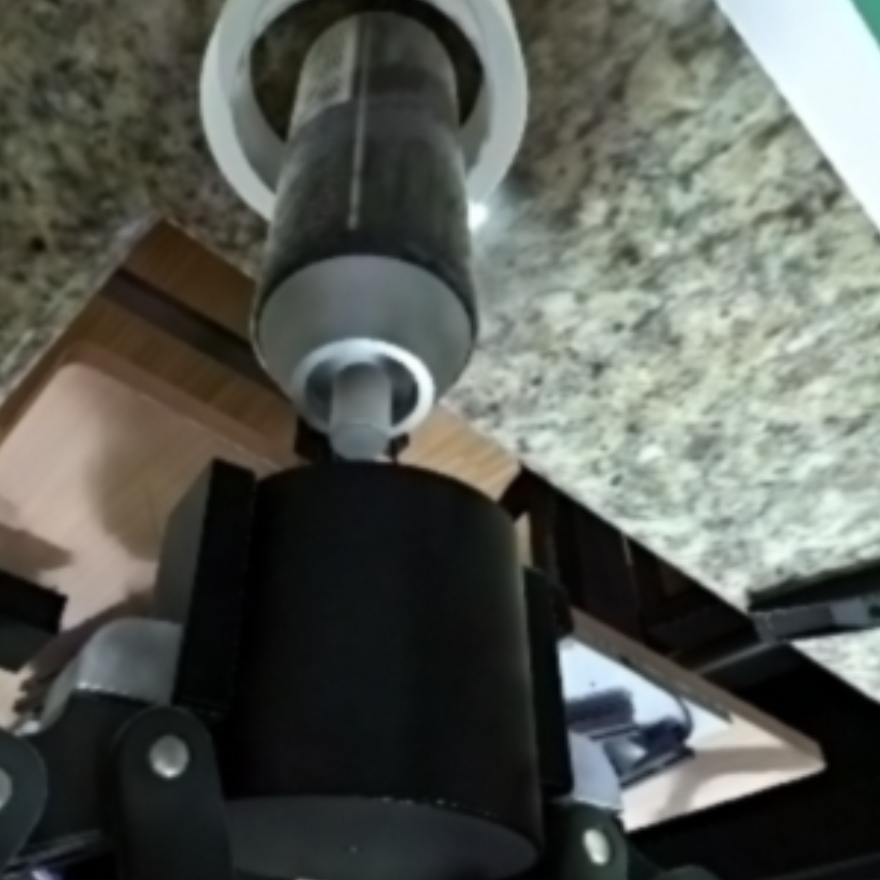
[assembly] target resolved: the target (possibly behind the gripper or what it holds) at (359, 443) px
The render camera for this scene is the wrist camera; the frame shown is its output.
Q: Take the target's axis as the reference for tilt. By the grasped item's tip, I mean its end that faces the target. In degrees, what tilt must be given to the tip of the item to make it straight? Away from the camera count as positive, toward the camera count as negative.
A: +5°

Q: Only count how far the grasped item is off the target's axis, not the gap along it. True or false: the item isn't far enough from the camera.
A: True
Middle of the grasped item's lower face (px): (367, 546)
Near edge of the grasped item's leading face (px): (372, 458)
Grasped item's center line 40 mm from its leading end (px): (354, 797)
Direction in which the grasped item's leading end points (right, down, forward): [0.06, -0.75, 0.66]
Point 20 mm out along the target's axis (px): (354, 527)
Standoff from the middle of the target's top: 25.9 mm
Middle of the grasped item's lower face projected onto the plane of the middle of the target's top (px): (371, 435)
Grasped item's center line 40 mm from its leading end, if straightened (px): (358, 789)
